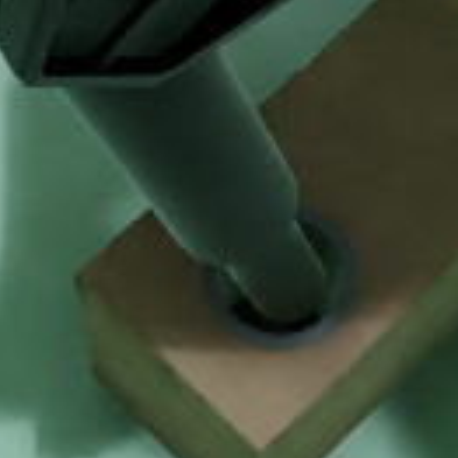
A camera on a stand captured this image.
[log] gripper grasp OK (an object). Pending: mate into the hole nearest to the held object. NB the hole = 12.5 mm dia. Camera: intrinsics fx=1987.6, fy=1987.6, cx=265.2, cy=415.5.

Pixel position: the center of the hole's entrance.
(279, 274)
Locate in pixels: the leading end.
(289, 287)
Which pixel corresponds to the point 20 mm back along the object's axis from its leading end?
(241, 216)
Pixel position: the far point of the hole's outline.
(287, 215)
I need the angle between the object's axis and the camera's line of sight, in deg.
22
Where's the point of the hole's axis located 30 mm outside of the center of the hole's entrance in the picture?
(293, 159)
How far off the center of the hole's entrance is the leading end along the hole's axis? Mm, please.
1 mm
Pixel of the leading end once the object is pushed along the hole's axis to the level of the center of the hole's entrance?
(289, 291)
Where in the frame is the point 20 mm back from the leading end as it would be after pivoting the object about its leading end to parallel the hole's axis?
(299, 215)
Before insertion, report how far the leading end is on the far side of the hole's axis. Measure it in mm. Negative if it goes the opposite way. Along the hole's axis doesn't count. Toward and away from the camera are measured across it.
-2
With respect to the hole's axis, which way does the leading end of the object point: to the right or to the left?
right
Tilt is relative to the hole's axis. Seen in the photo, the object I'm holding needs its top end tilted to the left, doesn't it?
No
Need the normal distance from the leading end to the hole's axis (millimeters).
2
